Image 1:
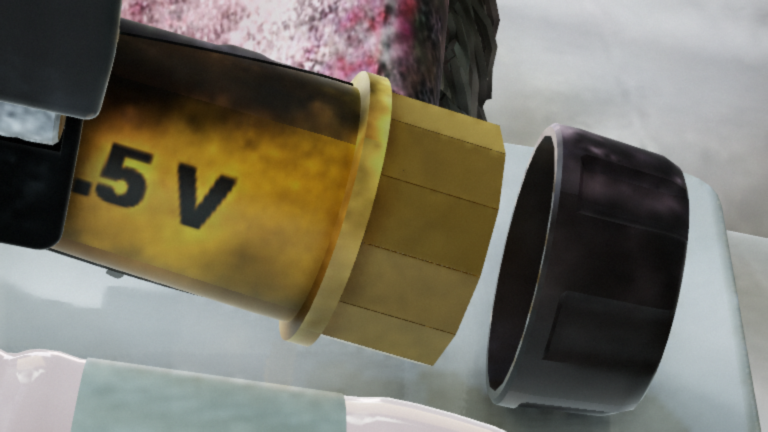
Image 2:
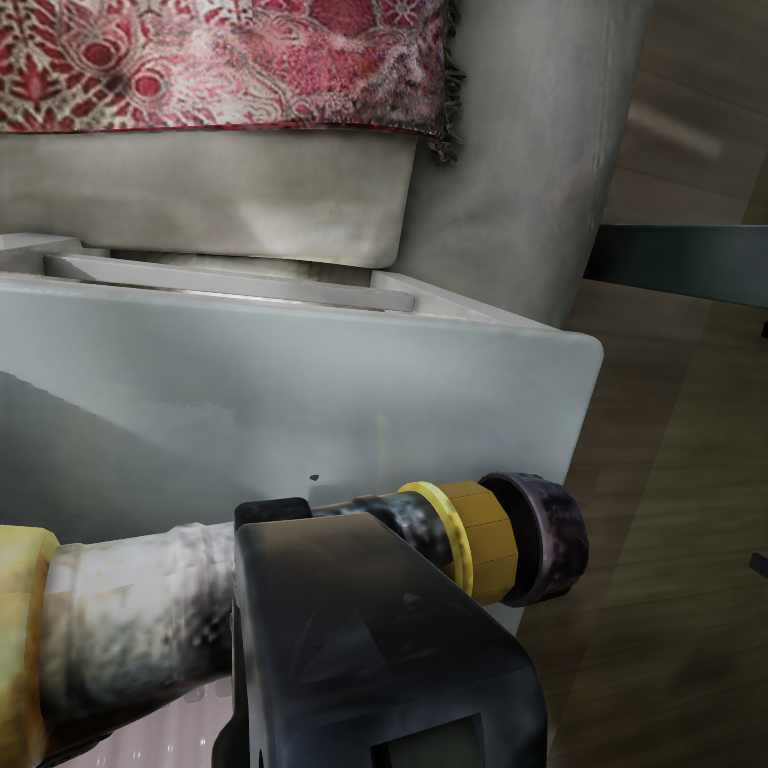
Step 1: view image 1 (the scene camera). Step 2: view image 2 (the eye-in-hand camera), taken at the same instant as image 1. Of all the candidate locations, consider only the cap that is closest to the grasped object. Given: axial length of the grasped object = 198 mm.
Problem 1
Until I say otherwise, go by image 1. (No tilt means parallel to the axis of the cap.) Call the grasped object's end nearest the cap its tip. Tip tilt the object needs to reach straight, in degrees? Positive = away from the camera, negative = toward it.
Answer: -6°

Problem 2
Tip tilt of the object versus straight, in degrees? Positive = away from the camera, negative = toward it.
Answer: +6°

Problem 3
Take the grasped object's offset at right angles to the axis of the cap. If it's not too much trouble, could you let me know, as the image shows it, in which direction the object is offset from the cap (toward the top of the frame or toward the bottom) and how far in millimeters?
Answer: Toward the top of the frame, 0.6 mm

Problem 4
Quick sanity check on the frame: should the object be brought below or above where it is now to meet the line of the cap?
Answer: Below

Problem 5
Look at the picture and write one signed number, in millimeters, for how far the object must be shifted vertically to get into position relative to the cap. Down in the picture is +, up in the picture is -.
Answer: +0.6 mm

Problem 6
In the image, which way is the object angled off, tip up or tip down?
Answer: Tip down

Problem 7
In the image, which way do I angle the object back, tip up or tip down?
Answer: Tip up

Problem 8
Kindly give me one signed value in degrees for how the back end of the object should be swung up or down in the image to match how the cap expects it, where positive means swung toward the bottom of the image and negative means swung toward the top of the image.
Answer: +4°
